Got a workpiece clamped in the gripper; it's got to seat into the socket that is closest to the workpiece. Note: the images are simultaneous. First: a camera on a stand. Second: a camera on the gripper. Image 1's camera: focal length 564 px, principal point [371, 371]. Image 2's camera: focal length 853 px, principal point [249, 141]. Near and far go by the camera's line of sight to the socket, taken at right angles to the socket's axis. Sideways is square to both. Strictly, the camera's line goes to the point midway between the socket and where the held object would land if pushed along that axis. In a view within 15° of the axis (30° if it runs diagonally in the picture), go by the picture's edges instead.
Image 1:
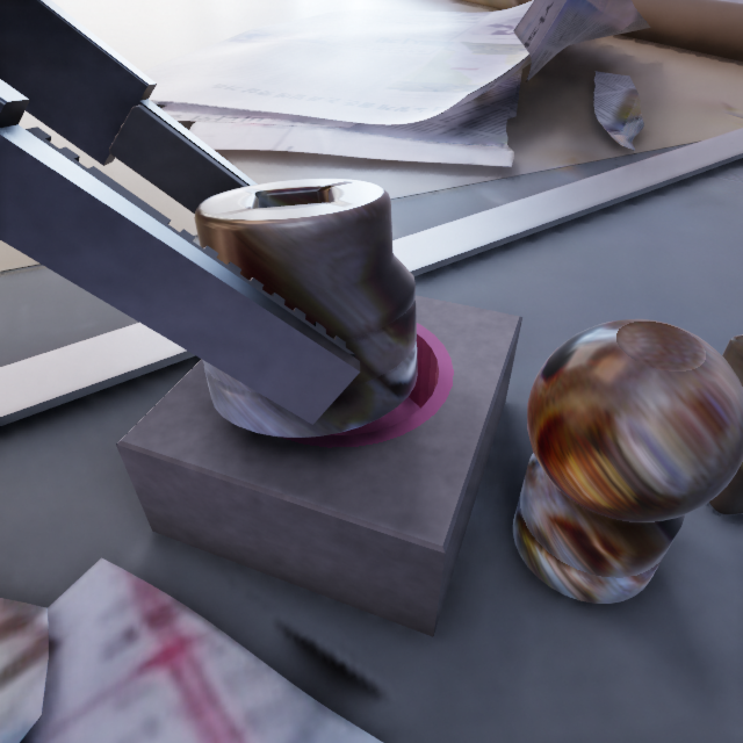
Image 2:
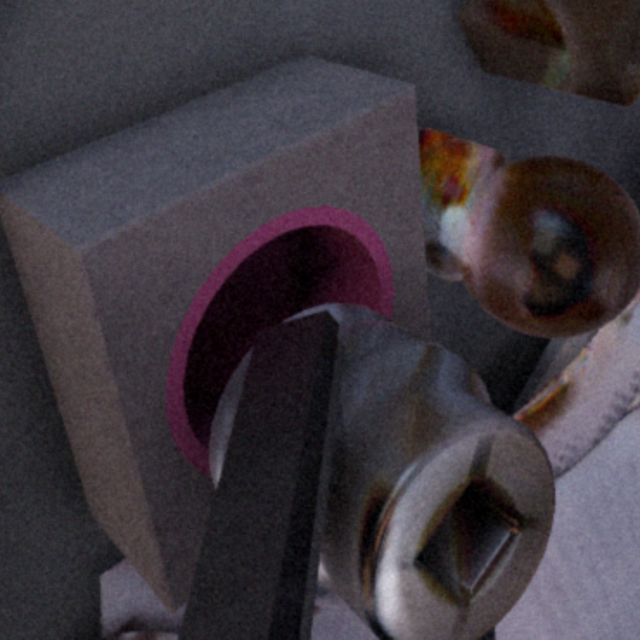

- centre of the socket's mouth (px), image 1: [343, 366]
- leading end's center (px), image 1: [315, 380]
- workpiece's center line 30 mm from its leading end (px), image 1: [298, 240]
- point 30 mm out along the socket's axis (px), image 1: [338, 249]
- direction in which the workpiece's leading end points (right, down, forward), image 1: [0.06, 0.87, 0.49]
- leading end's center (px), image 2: [316, 419]
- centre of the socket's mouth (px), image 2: [290, 346]
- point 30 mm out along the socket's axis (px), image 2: [422, 435]
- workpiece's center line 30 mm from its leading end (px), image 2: [431, 511]
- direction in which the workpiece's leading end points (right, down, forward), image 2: [-0.48, -0.16, 0.86]
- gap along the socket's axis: 5.5 mm
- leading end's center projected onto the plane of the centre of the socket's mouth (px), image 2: [296, 403]
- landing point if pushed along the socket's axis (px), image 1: [317, 399]
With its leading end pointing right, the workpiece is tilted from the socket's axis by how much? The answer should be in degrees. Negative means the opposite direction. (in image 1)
+2
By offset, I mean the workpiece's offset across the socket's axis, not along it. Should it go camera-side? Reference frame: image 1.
No.
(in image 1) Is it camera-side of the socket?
Yes.
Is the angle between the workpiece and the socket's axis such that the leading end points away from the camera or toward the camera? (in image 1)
toward
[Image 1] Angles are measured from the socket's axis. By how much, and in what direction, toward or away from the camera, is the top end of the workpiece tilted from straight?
11° away from the camera
